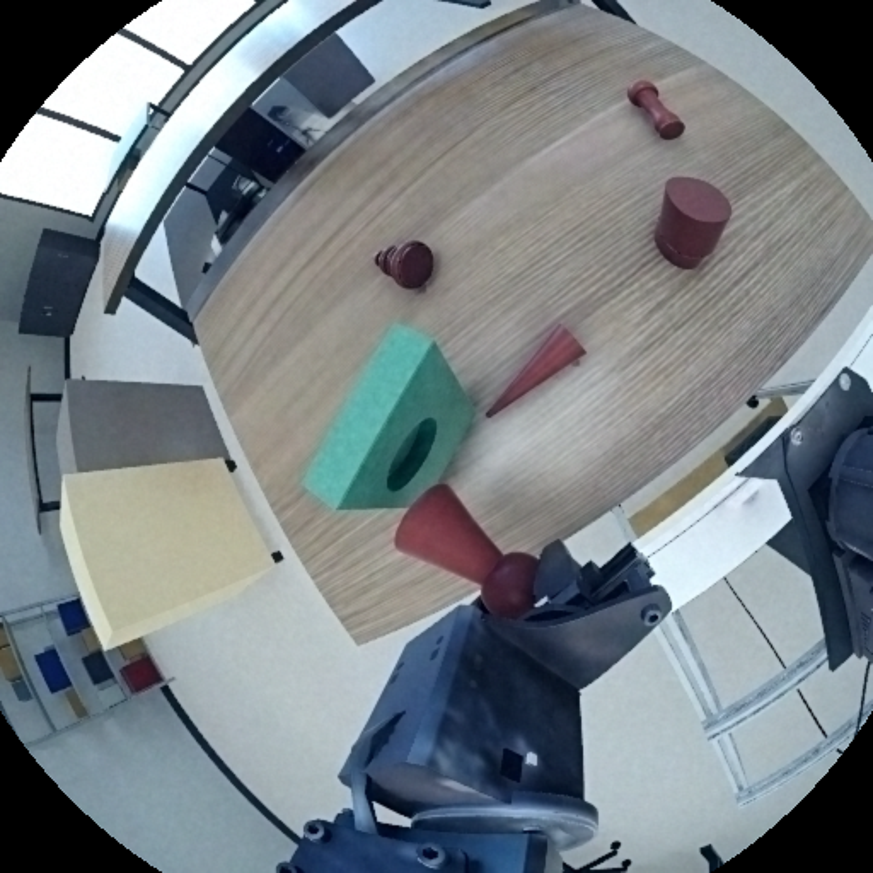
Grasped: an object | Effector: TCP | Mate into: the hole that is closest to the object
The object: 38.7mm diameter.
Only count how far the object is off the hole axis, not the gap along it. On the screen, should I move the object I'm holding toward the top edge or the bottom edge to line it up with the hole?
top

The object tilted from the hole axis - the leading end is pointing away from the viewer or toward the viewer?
away

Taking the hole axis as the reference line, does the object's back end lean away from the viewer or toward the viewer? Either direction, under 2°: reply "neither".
toward

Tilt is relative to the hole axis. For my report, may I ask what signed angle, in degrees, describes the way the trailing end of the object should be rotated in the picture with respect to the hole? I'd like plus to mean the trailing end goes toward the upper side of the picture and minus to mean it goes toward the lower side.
+4°

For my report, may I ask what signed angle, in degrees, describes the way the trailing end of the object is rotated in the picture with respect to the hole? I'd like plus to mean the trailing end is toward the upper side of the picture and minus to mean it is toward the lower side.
-4°

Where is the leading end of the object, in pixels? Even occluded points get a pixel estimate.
x=420, y=515

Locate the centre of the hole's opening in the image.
x=413, y=455

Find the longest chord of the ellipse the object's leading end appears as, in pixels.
82

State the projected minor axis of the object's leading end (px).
28

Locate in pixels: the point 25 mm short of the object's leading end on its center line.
x=463, y=547

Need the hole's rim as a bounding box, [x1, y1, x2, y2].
[387, 417, 436, 492]

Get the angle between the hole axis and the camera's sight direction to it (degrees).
71

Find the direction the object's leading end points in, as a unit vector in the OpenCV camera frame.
[-0.77, -0.48, 0.42]

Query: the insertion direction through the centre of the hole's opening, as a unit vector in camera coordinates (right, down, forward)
[-0.83, -0.47, 0.30]

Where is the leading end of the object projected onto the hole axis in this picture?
x=444, y=474

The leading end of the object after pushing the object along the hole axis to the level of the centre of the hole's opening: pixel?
x=390, y=496

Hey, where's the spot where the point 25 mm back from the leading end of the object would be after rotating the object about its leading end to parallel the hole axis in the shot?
x=466, y=544
